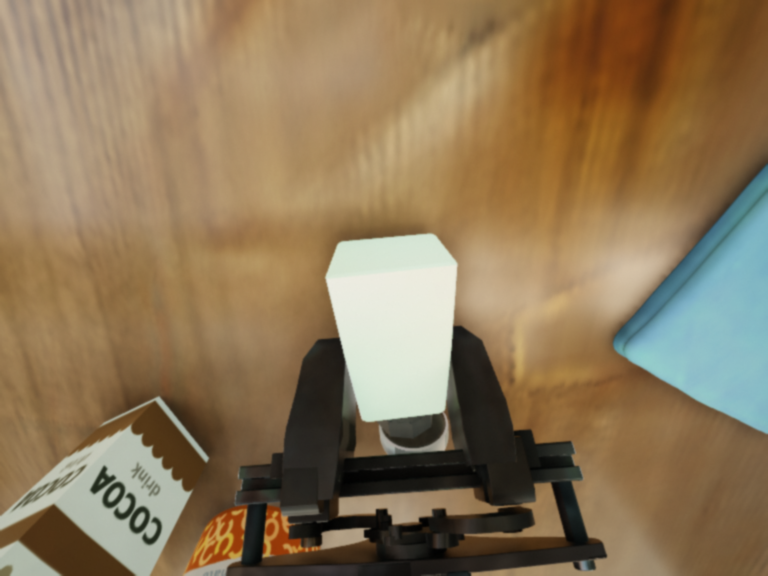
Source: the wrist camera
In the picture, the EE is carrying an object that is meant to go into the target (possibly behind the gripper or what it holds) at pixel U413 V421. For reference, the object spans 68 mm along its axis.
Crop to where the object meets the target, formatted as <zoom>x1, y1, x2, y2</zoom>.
<zoom>300, 250, 550, 500</zoom>
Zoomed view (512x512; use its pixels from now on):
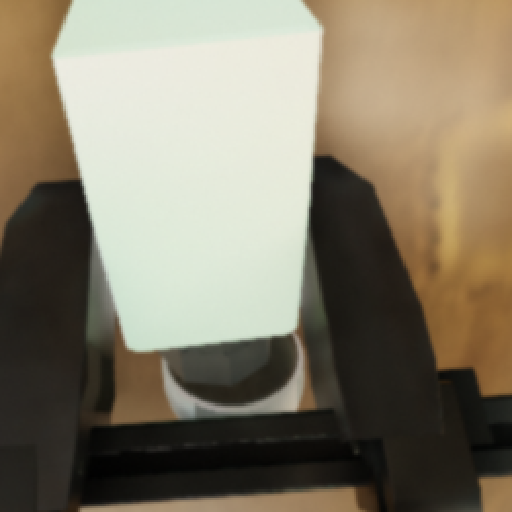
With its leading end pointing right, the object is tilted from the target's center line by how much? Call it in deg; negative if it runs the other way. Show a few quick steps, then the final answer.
Leading end at (215,340)
50 mm back along its center line: (196,106)
If it were straight, that would be at (196,105)
The difference has a component of 0.2 px right
At about 6.12 px/mm, that's 0.2 / 6.12 = 0.0 mm
Its back end leans asin(0.0 / 50) = 0° that way
Answer: 0
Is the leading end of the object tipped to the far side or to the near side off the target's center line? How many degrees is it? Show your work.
If it were straight, the object would be seen about 46° from end-on
It's seen about 46° from end-on
Its back end leans 46 - 46 = 0°
Answer: 0°
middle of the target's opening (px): (231,351)
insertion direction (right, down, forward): [0.09, 0.92, 0.39]
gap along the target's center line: 3.4 mm
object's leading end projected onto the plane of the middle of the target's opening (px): (216,353)
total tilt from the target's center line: 0°
